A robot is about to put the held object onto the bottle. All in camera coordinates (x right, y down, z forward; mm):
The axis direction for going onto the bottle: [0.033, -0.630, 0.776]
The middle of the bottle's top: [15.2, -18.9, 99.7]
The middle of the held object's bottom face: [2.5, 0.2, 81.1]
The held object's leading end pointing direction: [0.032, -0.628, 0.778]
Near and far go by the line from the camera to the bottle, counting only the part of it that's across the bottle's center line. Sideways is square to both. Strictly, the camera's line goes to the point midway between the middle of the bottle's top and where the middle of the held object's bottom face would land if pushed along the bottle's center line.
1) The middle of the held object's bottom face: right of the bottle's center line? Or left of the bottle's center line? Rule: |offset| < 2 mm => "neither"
left

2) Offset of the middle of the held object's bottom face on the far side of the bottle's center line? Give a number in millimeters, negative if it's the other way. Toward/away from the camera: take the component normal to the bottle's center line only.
2

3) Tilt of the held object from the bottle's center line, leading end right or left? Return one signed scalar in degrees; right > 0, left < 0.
0

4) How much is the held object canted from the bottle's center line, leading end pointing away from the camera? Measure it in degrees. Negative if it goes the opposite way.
0
